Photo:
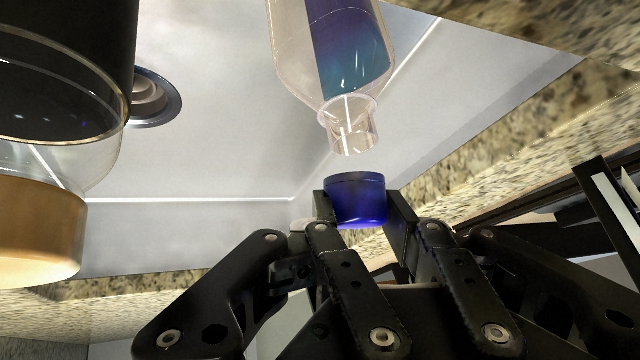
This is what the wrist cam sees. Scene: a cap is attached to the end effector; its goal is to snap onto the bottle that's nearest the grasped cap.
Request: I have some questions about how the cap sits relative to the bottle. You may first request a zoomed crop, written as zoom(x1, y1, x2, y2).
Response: zoom(250, 80, 410, 240)
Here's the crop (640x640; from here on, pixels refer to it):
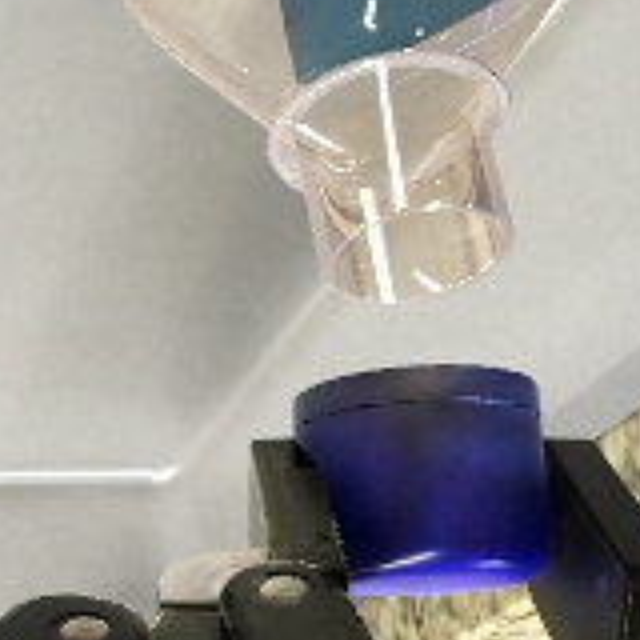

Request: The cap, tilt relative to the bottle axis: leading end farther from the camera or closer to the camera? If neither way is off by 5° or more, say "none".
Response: Closer

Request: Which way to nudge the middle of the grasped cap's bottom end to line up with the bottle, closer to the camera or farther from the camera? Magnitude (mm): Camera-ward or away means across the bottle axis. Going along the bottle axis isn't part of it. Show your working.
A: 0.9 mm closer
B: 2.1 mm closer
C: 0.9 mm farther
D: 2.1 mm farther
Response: Leading end at (414, 396), bottle at (417, 256)
Gap along the axis ≈ 18.0 mm
Pushed straight on, it lands at (387, 271)
Its miss has a component of 7.6 px farther from the camera
Scale that way ≈ 3.64 px/mm
Offset = 7.6 / 3.64 = 2.1 mm
So: B

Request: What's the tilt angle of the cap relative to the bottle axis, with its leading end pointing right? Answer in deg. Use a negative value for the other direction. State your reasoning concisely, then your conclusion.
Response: Leading end at (414, 396)
20 mm back along its center line: (425, 556)
If it were straight, that would be at (447, 548)
The difference has a component of 23.4 px left
At about 8.38 px/mm, that's 23.4 / 8.38 = 2.8 mm
Its rear end leans asin(2.8 / 20) = 8° that way, so its leading end points right
So: 8

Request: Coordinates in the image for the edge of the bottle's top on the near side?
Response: (408, 207)

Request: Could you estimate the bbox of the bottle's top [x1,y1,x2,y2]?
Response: [321, 201, 513, 303]

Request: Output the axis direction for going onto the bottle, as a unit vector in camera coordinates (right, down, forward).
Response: [-0.16, -0.91, 0.39]

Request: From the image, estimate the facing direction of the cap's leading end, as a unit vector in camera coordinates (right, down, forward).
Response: [-0.04, -0.97, 0.24]

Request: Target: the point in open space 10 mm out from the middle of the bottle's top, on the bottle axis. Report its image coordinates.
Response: (433, 325)
